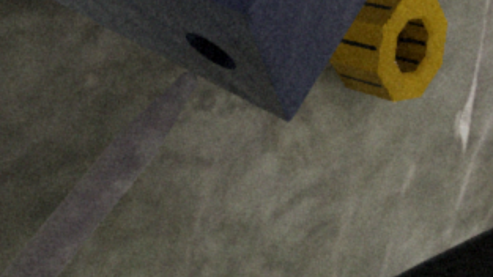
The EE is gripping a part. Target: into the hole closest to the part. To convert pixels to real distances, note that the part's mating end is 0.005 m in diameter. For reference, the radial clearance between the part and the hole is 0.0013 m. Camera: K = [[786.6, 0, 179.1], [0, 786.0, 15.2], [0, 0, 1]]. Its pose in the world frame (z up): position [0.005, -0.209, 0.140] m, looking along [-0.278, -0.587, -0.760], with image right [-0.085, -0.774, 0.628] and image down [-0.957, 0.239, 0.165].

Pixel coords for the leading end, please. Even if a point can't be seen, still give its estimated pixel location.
[194, 74]
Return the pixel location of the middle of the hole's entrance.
[210, 51]
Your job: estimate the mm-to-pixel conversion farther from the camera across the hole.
2.1
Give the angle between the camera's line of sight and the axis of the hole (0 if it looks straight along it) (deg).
74.2
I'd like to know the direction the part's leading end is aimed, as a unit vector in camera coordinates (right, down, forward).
[0.62, -0.73, 0.29]
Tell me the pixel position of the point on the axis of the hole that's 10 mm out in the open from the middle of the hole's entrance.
[166, 115]
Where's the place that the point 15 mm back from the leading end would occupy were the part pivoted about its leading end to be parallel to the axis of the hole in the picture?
[124, 176]
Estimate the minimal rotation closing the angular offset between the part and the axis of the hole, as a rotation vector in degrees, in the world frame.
[2, 2, 4]
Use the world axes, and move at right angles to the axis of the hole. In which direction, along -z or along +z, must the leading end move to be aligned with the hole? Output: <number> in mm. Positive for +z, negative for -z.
-1.4
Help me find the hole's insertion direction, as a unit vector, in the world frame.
[0.62, -0.78, 0.00]
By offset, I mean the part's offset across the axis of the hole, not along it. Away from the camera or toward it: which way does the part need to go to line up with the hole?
away
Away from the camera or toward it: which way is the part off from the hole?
toward
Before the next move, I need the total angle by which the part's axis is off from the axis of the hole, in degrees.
4.9
